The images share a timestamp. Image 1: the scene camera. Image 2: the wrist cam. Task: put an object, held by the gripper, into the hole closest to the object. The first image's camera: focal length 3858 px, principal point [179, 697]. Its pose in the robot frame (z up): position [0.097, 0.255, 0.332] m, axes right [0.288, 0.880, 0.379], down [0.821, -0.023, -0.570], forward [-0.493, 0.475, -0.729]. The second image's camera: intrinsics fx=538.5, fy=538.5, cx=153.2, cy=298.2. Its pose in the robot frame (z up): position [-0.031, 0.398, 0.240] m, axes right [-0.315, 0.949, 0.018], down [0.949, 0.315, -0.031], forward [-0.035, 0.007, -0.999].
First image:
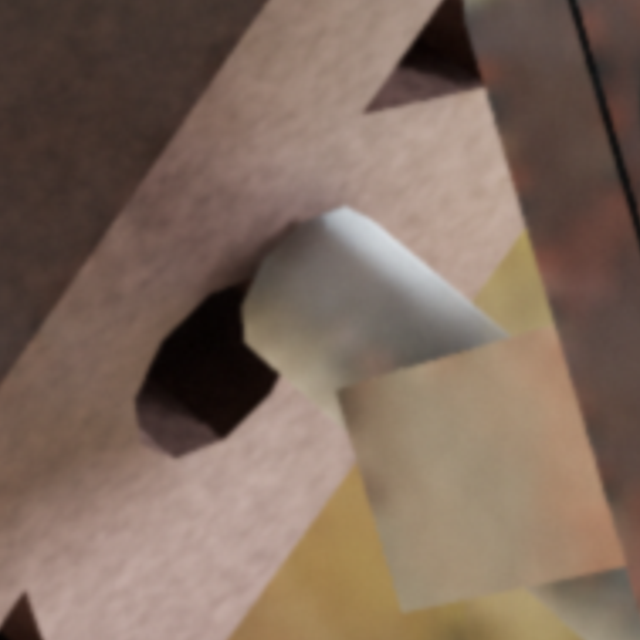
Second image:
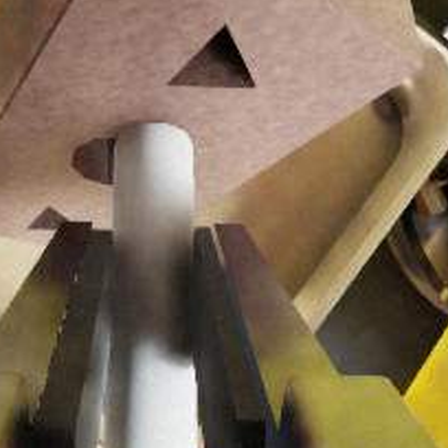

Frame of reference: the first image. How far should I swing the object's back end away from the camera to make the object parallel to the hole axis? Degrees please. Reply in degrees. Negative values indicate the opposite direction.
0.3
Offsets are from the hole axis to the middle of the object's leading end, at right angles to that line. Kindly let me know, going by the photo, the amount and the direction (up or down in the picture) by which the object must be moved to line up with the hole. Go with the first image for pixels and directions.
Down, 8.7 mm
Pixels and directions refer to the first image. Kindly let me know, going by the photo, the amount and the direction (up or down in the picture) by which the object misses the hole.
Up, 8.7 mm
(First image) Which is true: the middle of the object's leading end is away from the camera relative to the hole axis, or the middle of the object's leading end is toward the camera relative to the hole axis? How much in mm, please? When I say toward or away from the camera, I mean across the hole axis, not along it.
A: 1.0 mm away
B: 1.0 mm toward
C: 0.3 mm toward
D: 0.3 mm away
A
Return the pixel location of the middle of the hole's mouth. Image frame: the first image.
[217, 368]
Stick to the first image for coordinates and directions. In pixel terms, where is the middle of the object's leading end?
[309, 282]
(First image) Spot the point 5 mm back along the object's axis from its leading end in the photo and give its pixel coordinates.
[355, 321]
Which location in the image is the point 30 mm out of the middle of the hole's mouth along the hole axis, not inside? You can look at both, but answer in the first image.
[510, 612]
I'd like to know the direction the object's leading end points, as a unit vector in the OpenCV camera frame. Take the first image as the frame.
[-0.62, -0.60, 0.51]
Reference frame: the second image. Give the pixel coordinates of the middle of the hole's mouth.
[115, 163]
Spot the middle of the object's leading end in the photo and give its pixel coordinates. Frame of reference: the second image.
[153, 146]
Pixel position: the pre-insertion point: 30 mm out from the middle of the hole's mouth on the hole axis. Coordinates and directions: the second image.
[112, 337]
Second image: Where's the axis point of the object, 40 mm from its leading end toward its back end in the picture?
[150, 404]
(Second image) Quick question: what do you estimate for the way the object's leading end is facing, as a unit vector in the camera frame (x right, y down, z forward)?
[0.01, -0.96, 0.29]
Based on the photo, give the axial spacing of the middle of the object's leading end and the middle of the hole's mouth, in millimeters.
0.7 mm
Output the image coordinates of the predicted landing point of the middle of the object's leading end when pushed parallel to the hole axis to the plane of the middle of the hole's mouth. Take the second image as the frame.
[153, 142]
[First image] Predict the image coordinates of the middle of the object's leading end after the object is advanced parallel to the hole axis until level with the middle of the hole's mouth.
[302, 277]
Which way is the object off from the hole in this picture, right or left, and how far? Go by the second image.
Right, 6.1 mm
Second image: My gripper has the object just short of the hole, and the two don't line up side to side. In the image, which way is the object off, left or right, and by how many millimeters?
Right, 6.1 mm
